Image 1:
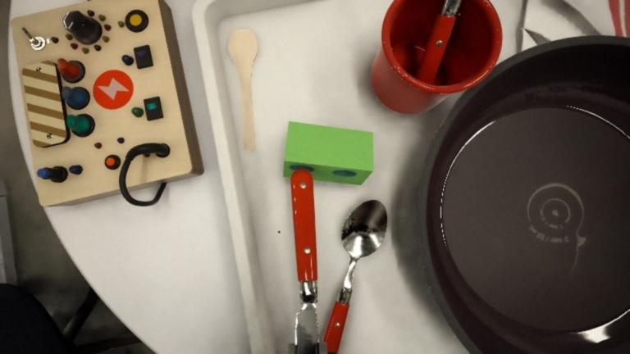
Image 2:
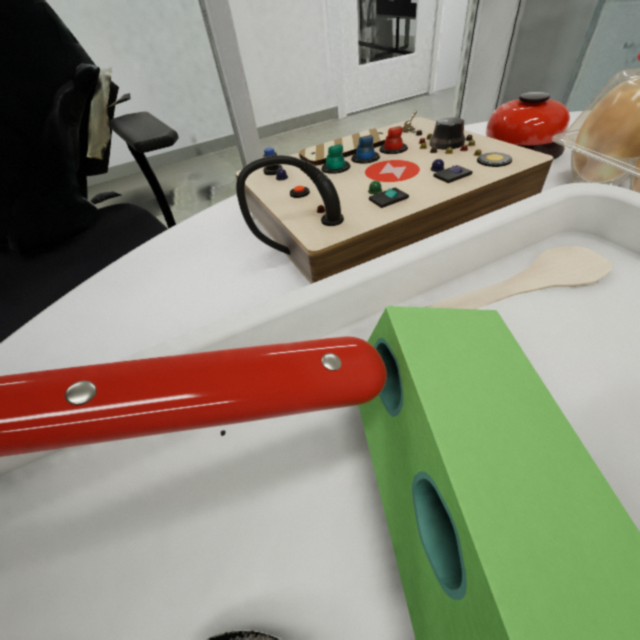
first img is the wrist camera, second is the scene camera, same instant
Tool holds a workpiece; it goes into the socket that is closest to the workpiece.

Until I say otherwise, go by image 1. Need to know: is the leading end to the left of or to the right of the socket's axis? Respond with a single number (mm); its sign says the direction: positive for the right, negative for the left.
-0.7

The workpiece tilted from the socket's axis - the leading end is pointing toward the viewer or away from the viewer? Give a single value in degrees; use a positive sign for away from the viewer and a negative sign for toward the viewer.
1

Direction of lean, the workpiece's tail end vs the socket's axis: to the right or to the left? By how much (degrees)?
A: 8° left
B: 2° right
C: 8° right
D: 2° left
C

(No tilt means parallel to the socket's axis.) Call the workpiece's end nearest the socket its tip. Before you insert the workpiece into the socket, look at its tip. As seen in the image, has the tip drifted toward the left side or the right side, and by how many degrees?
The left side, 8 degrees

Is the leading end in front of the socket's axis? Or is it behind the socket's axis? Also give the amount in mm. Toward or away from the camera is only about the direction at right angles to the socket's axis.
In front, 3.8 mm

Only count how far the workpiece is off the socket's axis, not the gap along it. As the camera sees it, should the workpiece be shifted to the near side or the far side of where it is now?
the far side
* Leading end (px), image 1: (300, 169)
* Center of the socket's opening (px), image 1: (301, 168)
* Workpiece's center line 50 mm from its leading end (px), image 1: (304, 228)
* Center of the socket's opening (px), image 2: (386, 375)
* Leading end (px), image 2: (382, 365)
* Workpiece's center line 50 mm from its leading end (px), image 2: (182, 390)
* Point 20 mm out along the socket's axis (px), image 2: (317, 377)
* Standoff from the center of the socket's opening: 2.5 mm
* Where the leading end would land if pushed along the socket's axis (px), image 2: (390, 365)
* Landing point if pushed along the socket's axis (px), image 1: (301, 166)

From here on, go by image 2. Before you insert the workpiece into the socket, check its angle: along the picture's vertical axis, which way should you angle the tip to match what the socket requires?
Down

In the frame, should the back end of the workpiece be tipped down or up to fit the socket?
up
